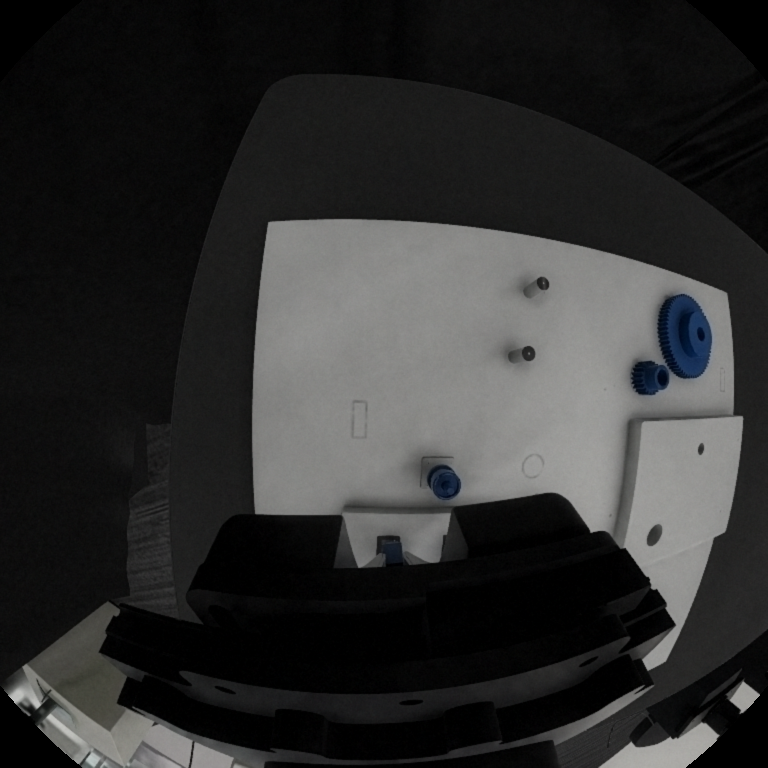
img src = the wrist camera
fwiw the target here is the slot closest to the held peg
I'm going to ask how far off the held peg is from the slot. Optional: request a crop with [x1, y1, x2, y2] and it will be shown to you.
[350, 490, 450, 590]
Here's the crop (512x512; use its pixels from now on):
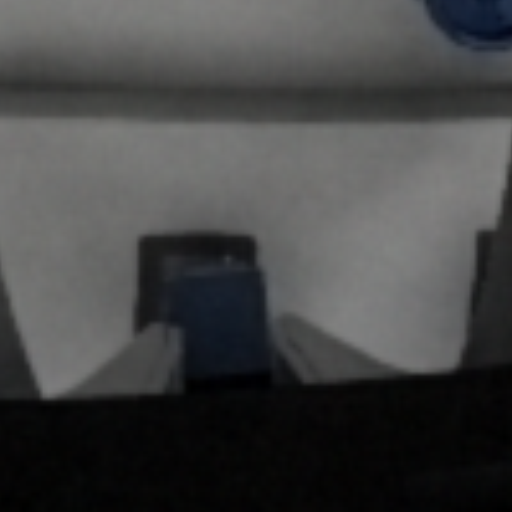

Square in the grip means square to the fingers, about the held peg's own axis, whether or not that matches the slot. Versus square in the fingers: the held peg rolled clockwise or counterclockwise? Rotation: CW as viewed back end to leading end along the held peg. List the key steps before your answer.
Across its leading end, its midline runs from (192, 351) to (255, 344)
Square in the fingers, that would run from (191, 350) to (255, 346)
So it's rolled about 3° counterclockwise
Answer: counterclockwise

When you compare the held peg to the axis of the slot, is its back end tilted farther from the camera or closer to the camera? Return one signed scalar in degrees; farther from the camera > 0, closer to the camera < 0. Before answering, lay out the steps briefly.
Leading end at (223, 348)
10 mm back along its center line: (226, 374)
If it were straight, that would be at (229, 394)
The difference has a component of 19.5 px closer to the camera
At about 8.51 px/mm, that's 19.5 / 8.51 = 2.3 mm
Its back end leans asin(2.3 / 10) = 13° that way, so its leading end points farther from the camera
Answer: -13

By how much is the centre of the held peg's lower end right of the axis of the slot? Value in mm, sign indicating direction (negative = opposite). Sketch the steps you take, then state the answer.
Leading end at (223, 348), slot at (194, 334)
Gap along the axis ≈ 4.0 mm
Pushed straight in, it lands at (221, 330)
Its miss has a component of 27.7 px right
Scale that way ≈ 9.56 px/mm
Offset = 27.7 / 9.56 = 2.9 mm
Answer: 2.9

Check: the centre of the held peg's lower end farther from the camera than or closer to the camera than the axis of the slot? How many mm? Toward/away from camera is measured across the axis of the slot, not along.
0.2 mm closer

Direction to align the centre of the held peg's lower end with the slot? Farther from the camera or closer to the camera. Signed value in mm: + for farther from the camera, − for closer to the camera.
0.2

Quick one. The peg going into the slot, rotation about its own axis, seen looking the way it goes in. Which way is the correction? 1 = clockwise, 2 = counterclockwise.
1

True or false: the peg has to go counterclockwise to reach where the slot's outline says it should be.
False.

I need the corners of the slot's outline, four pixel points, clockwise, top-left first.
(160, 253), (233, 254), (226, 411), (155, 411)

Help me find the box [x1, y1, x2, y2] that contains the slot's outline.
[155, 253, 233, 411]

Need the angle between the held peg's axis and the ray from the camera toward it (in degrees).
15

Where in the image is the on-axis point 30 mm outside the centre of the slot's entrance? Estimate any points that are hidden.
(207, 484)

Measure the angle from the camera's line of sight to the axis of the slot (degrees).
28

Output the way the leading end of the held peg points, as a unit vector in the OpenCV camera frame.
[0.00, 0.25, 0.97]

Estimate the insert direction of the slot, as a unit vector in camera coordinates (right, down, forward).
[-0.03, 0.02, 1.00]
